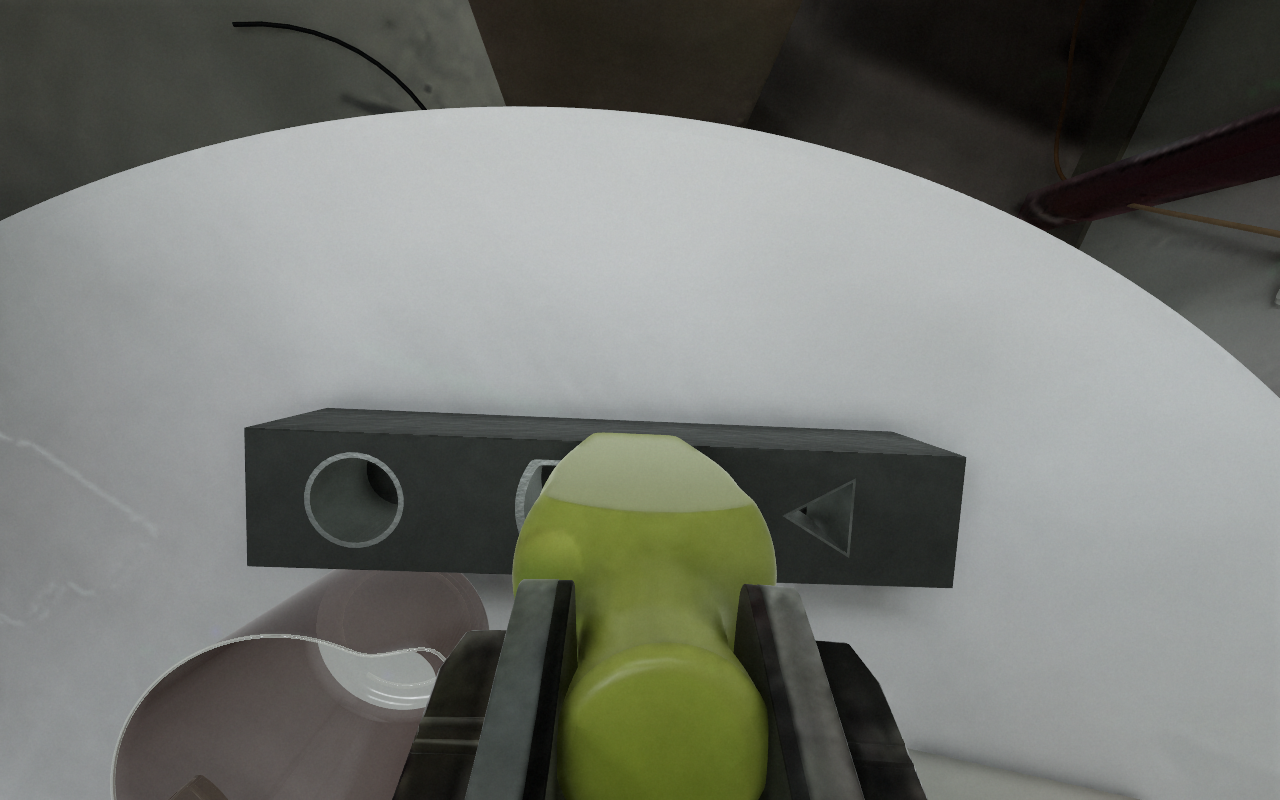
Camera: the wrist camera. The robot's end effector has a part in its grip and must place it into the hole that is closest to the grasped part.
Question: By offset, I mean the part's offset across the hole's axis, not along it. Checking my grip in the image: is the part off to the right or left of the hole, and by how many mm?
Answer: Right, 11 mm

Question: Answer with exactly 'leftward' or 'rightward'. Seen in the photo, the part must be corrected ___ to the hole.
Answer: leftward

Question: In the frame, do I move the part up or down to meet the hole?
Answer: down

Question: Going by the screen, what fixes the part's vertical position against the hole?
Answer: Bring it lower
